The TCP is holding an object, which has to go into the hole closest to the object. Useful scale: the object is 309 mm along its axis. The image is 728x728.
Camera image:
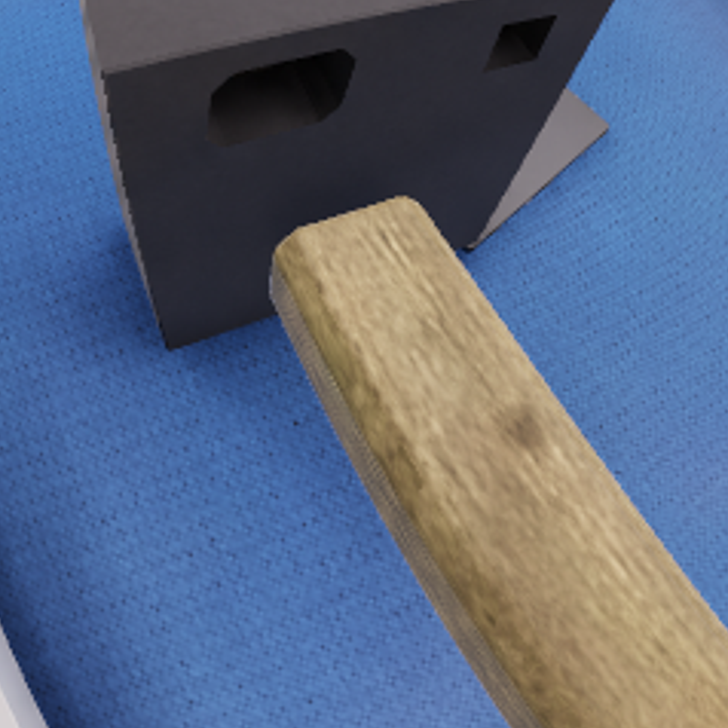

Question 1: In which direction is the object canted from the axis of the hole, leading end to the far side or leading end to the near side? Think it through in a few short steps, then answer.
If it were straight, the object would be seen about 67° from end-on
It's seen about 59° from end-on
Its tail end leans 67 - 59 = 8° to the near side, so its leading end points to the far side
Final answer: Far side
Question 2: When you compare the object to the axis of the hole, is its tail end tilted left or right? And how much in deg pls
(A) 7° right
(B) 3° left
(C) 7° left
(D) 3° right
D
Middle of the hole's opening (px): (280, 99)
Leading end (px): (341, 243)
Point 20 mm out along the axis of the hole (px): (348, 241)
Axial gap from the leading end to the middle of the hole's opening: 19.9 mm
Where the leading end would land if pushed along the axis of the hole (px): (273, 101)
